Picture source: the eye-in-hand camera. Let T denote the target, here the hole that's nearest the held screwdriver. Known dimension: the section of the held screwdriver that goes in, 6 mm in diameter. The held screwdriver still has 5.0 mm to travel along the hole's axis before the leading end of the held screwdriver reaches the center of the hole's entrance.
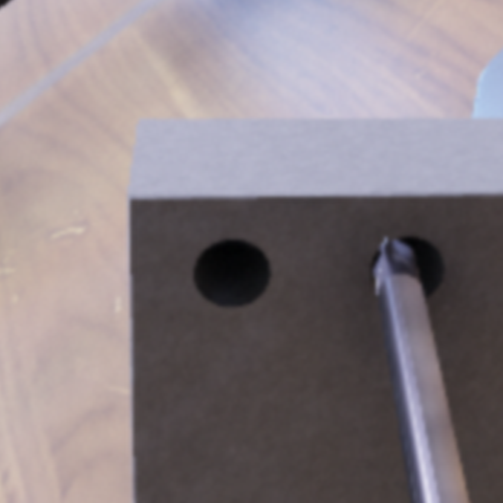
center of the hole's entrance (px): [407, 270]
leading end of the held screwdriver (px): [390, 243]
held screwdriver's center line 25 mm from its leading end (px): [408, 338]
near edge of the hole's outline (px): [400, 237]
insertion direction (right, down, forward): [-0.13, -0.33, 0.93]
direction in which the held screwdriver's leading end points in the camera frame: [-0.12, -0.33, 0.94]
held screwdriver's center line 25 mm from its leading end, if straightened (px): [409, 340]
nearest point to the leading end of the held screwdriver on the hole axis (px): [410, 288]
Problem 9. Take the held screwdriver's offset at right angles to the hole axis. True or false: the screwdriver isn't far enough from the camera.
True
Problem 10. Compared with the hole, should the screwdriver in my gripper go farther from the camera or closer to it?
It should go farther from the camera.
